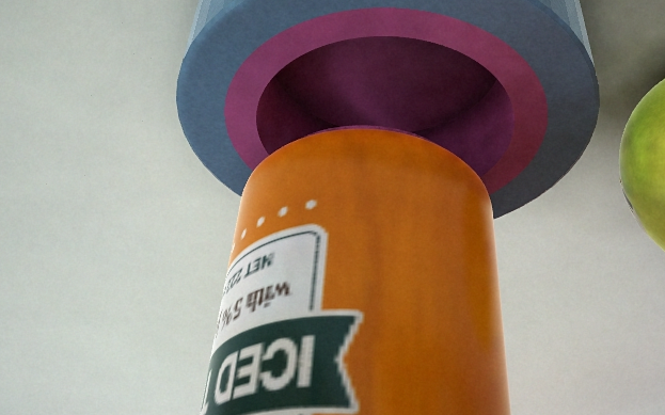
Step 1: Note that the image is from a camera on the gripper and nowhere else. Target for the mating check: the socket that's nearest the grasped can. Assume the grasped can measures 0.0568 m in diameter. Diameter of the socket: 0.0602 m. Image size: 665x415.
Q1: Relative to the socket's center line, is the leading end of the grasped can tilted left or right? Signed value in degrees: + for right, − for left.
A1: 0.5
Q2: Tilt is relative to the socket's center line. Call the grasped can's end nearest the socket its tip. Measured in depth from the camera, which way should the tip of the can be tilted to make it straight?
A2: Toward the camera
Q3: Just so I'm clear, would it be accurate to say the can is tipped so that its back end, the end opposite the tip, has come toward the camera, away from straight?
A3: Yes
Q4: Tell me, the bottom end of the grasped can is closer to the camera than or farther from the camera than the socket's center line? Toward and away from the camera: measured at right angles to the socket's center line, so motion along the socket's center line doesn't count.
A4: farther
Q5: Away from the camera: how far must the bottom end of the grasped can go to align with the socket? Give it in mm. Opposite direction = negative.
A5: -7.8
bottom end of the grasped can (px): (366, 193)
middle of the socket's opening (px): (383, 131)
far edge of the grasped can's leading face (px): (365, 250)
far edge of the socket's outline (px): (380, 203)
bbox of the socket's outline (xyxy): [256, 36, 514, 203]
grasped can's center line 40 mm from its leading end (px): (358, 354)
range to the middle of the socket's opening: 16.6 cm
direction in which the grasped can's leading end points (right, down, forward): [0.06, -0.77, 0.64]
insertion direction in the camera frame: [0.05, -0.79, 0.61]
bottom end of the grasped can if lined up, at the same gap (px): (382, 174)
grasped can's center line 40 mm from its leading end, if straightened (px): (360, 358)
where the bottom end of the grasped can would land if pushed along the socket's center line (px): (368, 151)
